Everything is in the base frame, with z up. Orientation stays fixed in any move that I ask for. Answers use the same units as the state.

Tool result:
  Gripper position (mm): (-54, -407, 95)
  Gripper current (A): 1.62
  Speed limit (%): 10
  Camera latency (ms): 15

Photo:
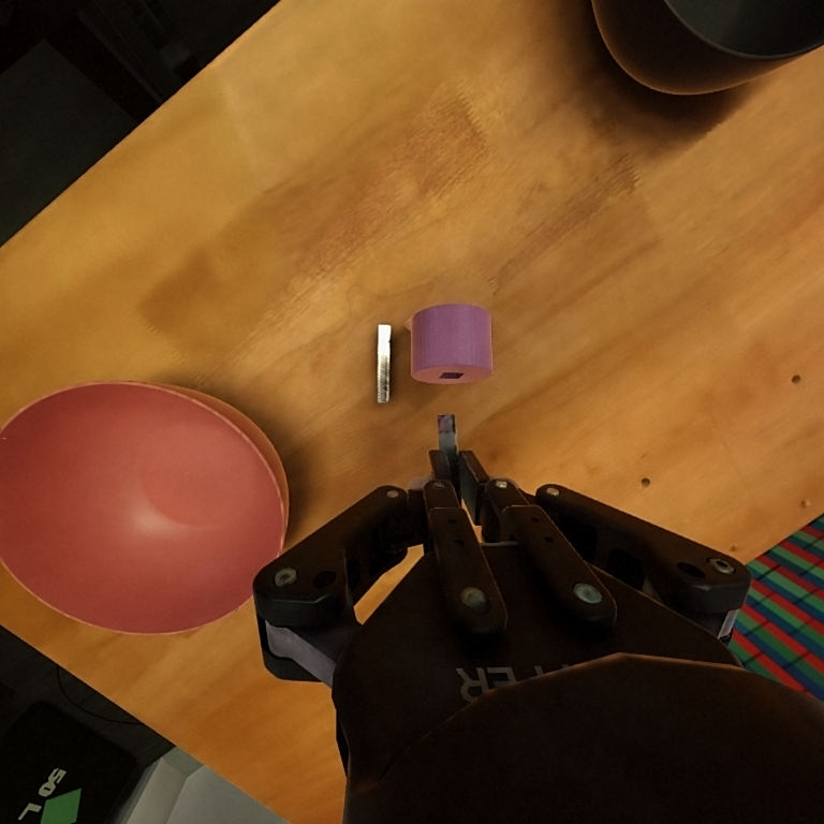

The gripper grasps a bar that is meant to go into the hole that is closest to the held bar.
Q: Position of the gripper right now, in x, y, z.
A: (-54, -407, 95)
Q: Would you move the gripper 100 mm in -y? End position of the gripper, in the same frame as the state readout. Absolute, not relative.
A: (-54, -507, 95)
